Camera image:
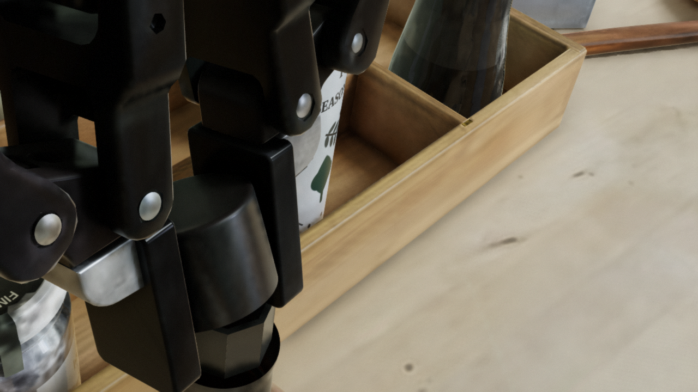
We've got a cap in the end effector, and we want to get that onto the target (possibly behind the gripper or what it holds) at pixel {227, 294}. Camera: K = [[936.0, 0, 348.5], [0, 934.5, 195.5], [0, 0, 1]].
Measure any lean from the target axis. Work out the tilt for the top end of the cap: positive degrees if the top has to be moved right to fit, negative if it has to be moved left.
+20°
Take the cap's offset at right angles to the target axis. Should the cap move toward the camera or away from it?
away
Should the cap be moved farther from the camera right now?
Yes
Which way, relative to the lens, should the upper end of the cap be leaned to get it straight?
Toward the lens
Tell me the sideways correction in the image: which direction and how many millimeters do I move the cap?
Right, 2.7 mm
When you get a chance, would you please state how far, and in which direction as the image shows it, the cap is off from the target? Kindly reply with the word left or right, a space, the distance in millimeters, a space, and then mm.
left 2.7 mm
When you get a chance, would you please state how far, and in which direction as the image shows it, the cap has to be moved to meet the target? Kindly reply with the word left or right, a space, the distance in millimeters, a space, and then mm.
right 2.7 mm
